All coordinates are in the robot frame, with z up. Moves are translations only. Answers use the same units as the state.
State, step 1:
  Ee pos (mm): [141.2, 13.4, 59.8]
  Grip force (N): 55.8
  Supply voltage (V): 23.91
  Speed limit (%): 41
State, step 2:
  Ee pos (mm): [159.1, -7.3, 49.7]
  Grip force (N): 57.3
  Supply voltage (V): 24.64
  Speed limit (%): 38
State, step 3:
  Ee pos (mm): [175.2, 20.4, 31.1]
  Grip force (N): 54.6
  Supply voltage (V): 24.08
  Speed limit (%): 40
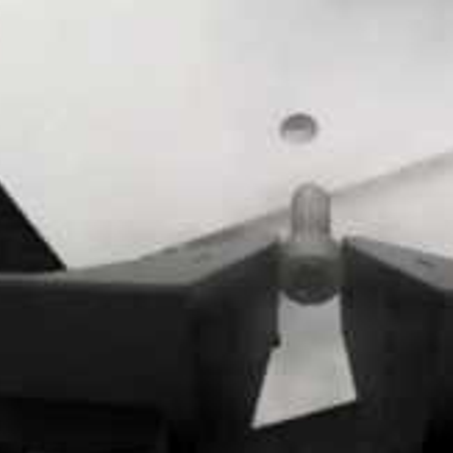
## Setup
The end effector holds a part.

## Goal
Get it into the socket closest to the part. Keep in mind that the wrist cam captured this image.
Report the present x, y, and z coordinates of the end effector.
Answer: [175.2, 20.4, 31.1]
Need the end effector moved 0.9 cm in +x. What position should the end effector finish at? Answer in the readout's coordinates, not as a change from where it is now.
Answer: [184.2, 20.4, 31.1]
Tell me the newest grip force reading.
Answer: 54.6 N
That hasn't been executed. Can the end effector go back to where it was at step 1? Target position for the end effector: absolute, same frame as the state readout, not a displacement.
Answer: [141.2, 13.4, 59.8]
